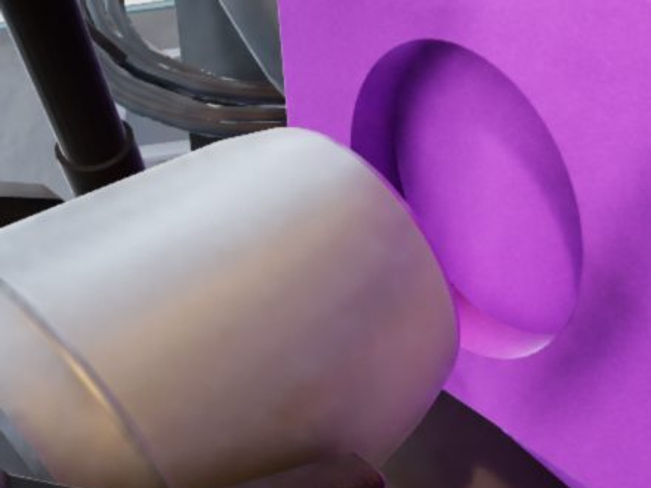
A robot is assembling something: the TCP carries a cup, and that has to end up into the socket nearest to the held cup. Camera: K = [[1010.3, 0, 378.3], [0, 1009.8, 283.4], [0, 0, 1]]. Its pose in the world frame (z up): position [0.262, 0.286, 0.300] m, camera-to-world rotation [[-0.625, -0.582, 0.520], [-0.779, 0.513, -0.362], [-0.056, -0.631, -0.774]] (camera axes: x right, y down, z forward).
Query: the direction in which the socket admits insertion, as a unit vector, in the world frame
[0.00, -0.97, -0.23]

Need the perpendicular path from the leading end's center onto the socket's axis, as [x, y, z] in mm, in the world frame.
[0.4, -0.7, 2.9]

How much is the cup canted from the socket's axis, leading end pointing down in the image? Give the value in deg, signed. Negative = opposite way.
-10

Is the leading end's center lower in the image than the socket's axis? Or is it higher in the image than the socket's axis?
Lower

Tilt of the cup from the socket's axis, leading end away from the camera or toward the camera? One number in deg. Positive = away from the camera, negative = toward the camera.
0

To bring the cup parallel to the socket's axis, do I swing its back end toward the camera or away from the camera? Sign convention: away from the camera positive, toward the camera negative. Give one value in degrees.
0

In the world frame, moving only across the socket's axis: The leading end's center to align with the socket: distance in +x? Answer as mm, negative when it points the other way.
0.4

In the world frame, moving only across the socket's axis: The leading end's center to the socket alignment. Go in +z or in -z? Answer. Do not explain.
+z

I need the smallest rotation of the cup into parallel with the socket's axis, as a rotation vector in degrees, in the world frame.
[6, 2, -7]

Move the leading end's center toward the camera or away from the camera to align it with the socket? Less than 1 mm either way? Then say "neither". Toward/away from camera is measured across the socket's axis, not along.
Toward

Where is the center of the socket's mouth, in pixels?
(453,205)

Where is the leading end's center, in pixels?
(346,264)

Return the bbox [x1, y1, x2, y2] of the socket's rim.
[350, 38, 581, 358]

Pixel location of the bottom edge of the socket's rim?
(518,358)

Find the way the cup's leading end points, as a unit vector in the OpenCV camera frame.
[0.69, -0.50, 0.52]

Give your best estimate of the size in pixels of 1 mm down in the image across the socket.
5.1

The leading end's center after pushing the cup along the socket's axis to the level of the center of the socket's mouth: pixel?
(452,218)
